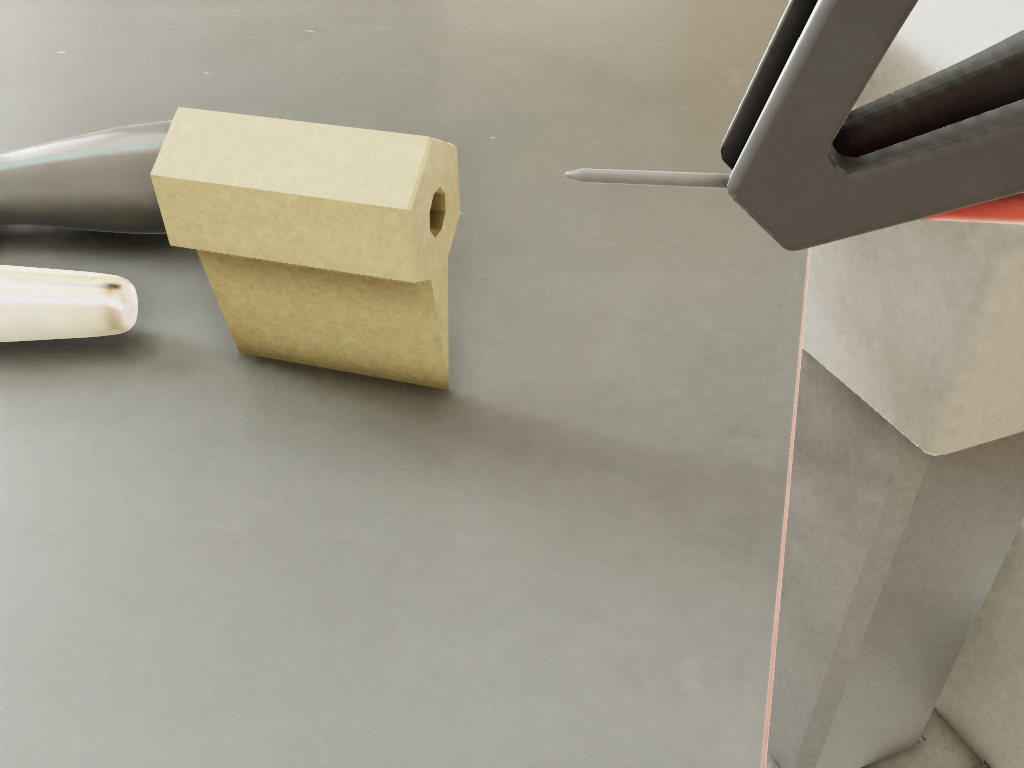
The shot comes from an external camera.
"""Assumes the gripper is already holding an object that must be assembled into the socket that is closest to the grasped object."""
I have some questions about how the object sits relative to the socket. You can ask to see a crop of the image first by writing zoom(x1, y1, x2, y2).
zoom(310, 0, 760, 450)
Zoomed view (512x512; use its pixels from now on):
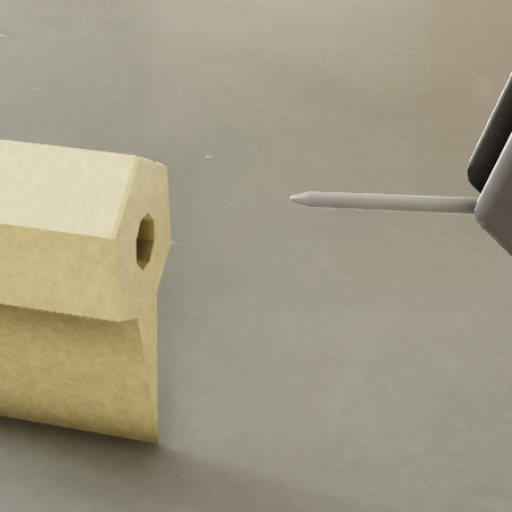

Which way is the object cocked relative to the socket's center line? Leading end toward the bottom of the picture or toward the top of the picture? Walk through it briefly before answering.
Leading end at (290, 198)
20 mm back along its center line: (433, 204)
If it were straight, that would be at (432, 216)
The difference has a component of 12.0 px toward the top of the picture
At about 7.53 px/mm, that's 12.0 / 7.53 = 1.6 mm
Its back end leans asin(1.6 / 20) = 5° that way, so its leading end points toward the bottom of the picture
Final answer: down

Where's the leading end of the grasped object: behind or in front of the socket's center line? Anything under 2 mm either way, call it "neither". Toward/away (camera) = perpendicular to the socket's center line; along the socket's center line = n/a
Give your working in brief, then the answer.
Leading end at (290, 198), socket at (145, 241)
Gap along the axis ≈ 20.1 mm
Pushed straight in, it lands at (155, 182)
Its miss has a component of 3.2 px away from the viewer
Scale that way ≈ 2.12 px/mm
Offset = 3.2 / 2.12 = 1.5 mm
Final answer: neither
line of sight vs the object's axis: 76°
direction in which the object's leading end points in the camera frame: [-0.96, -0.10, 0.28]
